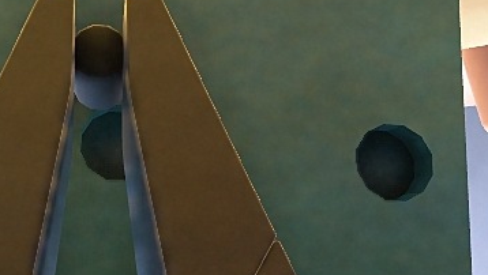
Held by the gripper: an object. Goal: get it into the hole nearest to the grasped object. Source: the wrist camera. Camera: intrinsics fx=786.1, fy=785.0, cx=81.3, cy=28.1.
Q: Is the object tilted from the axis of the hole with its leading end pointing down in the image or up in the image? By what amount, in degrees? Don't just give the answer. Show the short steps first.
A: Leading end at x=100, y=86
10 mm back along its center line: x=98, y=57
If it were straight, that would be at x=100, y=72
The difference has a component of 14.8 px up in the image
At about 7.47 px/mm, that's 14.8 / 7.47 = 2.0 mm
Its tail end leans asin(2.0 / 10) = 12° that way, so its leading end points down in the image
So: 12° down
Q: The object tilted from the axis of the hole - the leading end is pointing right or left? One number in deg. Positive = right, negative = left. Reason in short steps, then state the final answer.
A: Leading end at x=100, y=86
10 mm back along its center line: x=98, y=57
If it were straight, that would be at x=100, y=72
The difference has a component of 1.3 px left
At about 7.64 px/mm, that's 1.3 / 7.64 = 0.2 mm
Its tail end leans asin(0.2 / 10) = 1° that way, so its leading end points right
So: 1
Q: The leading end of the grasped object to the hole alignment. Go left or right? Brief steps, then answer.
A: Leading end at x=100, y=86, hole at x=117, y=142
Gap along the axis ≈ 23.3 mm
Pushed straight in, it lands at x=99, y=110
Its miss has a component of 17.6 px left
Scale that way ≈ 5.86 px/mm
Offset = 17.6 / 5.86 = 3.0 mm
So: right
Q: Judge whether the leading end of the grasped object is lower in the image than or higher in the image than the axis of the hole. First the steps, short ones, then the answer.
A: Leading end at x=100, y=86, hole at x=117, y=142
Gap along the axis ≈ 23.3 mm
Pushed straight in, it lands at x=99, y=110
Its miss has a component of 31.7 px up in the image
Scale that way ≈ 5.85 px/mm
Offset = 31.7 / 5.85 = 5.4 mm
So: higher
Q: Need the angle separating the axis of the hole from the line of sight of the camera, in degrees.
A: 6
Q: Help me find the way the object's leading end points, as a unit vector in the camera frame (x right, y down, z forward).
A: [0.04, 0.44, 0.90]
